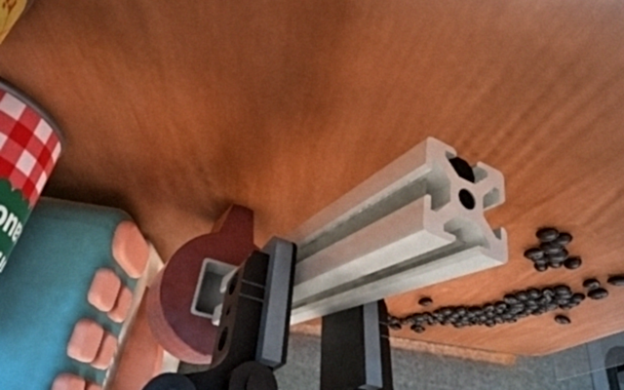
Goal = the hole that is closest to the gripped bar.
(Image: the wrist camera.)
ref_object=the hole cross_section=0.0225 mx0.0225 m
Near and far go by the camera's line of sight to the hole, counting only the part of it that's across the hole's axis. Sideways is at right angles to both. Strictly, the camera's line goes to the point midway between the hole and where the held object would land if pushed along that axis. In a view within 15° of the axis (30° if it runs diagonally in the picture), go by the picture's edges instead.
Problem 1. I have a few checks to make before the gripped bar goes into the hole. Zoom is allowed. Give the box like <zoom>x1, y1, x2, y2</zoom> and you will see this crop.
<zoom>180, 230, 340, 390</zoom>
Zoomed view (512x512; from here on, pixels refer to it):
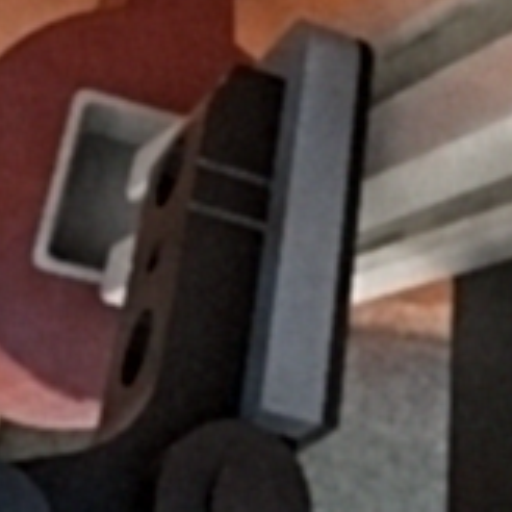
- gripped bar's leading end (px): [192, 240]
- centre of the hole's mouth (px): [142, 197]
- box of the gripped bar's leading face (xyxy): [98, 144, 278, 337]
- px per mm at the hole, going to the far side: 6.9
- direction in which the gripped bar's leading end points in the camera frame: [-0.47, 0.36, 0.81]
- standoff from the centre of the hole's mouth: 4.5 mm
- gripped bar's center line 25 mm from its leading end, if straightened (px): [264, 203]
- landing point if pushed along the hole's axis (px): [181, 246]

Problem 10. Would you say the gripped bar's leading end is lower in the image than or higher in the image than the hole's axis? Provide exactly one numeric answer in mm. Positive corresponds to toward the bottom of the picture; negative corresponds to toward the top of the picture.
8.6

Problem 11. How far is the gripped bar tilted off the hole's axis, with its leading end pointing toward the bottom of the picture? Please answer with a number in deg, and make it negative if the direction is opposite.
-1

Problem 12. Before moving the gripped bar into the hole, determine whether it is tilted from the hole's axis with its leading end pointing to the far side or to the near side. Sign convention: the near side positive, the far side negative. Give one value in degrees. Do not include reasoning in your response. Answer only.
-1

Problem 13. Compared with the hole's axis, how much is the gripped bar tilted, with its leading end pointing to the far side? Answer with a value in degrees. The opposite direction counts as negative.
1

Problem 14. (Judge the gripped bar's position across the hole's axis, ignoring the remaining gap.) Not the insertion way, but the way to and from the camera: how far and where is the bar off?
1.6 mm too far from the camera

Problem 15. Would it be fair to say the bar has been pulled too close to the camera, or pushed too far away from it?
pushed

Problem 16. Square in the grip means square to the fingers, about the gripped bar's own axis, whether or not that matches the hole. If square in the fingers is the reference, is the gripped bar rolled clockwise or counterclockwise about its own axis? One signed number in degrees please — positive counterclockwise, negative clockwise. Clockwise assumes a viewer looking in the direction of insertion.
0
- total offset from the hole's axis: 8.7 mm
